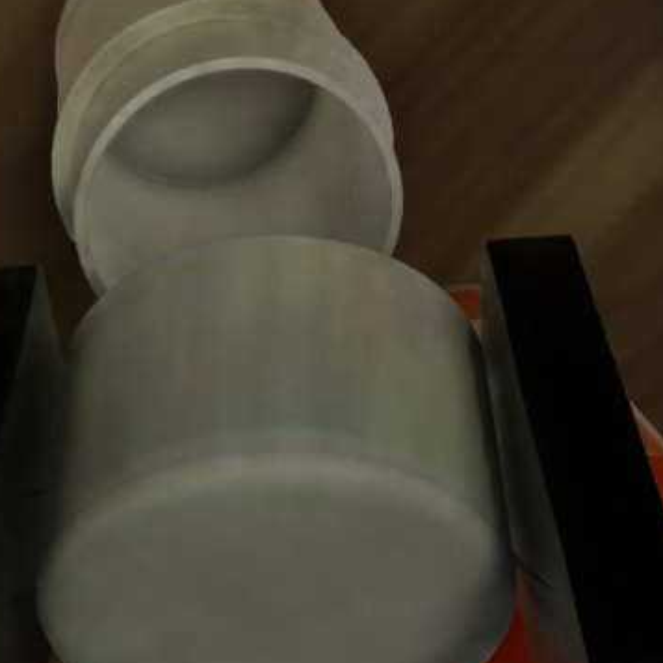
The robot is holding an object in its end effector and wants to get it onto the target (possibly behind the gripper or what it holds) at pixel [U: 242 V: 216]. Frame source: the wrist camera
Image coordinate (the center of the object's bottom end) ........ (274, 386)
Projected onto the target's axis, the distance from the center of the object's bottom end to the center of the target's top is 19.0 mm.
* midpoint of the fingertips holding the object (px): (271, 327)
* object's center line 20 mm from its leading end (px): (277, 624)
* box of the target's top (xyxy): [74, 57, 403, 364]
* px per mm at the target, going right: 11.3
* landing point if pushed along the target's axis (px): (241, 272)
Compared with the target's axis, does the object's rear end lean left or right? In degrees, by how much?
left, 12°
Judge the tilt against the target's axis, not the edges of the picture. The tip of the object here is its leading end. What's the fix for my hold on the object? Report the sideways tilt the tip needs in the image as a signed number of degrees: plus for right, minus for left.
-12°
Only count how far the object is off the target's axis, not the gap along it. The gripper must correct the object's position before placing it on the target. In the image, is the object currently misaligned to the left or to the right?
To the left
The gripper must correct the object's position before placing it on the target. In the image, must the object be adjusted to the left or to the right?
To the right
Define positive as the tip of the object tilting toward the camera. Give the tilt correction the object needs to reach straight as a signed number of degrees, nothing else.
-16
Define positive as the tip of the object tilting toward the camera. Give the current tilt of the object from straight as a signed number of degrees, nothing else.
16
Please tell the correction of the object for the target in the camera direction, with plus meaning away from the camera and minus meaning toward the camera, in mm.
-5.3 mm
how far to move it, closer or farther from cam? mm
closer, 5.3 mm
